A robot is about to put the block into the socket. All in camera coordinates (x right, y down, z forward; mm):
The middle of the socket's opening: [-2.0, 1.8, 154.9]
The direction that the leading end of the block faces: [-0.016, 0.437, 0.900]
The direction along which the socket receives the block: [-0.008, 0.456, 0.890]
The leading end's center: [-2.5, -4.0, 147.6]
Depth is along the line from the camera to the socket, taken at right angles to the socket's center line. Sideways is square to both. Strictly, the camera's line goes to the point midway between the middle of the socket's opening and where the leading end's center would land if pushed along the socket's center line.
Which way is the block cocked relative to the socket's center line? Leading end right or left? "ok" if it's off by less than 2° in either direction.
ok
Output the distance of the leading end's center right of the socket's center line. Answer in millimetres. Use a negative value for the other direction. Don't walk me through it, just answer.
-0.6
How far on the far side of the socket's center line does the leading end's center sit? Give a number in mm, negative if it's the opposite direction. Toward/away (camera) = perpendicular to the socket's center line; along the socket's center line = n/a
1.9
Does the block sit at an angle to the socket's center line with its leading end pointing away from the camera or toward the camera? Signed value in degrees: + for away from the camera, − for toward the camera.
1.2
